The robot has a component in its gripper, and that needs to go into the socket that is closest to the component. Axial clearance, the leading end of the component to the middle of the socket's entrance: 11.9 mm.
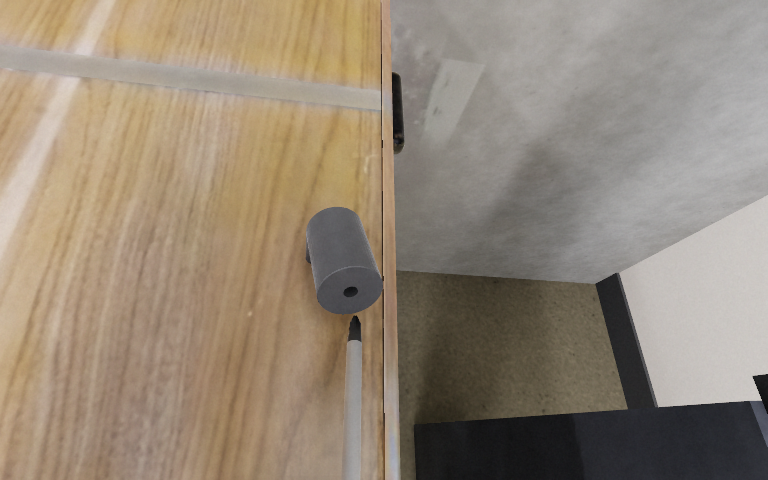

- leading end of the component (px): [355, 316]
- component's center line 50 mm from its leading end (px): [351, 436]
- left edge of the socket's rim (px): [343, 293]
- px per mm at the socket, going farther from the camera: 1.5
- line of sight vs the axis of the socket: 47 degrees
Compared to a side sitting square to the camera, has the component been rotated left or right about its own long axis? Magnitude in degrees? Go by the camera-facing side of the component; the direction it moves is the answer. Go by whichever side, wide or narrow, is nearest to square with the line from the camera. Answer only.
right, 6 degrees
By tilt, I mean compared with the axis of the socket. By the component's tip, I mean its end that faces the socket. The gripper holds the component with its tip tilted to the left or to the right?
The tip is tilted to the right.
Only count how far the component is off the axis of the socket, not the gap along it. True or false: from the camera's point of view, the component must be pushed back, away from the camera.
False
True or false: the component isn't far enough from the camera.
False
